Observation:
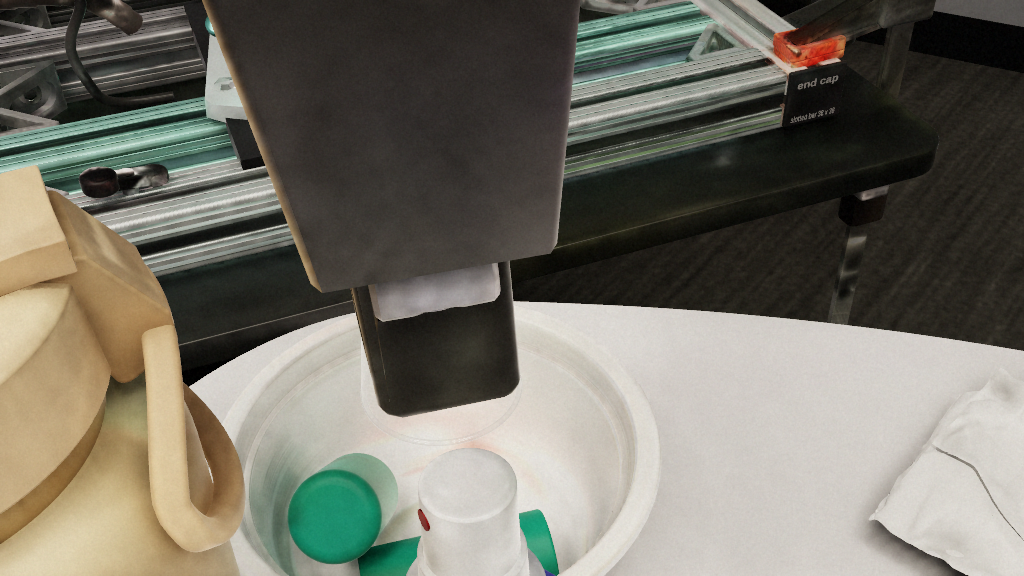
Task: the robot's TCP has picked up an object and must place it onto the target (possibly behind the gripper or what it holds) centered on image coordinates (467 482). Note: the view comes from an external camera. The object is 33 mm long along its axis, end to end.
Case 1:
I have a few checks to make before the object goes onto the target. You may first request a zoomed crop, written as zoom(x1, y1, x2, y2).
zoom(280, 256, 600, 576)
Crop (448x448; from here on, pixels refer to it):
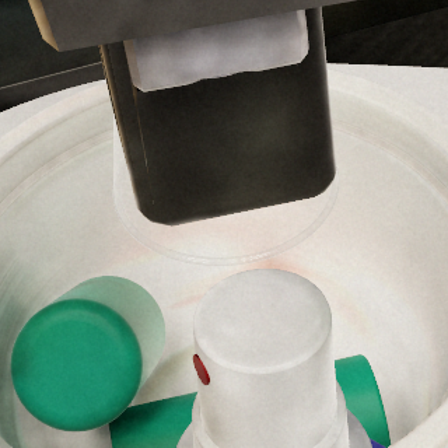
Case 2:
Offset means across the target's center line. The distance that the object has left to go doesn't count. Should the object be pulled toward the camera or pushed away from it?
pulled
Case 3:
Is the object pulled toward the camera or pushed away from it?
pushed
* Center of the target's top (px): (262, 316)
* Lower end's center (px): (226, 185)
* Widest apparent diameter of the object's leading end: 227 px
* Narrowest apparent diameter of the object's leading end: 154 px
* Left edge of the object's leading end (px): (113, 195)
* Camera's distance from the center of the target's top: 19.6 cm
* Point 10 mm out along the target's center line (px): (257, 261)
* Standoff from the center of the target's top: 0.0175 m
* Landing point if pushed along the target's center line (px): (236, 283)
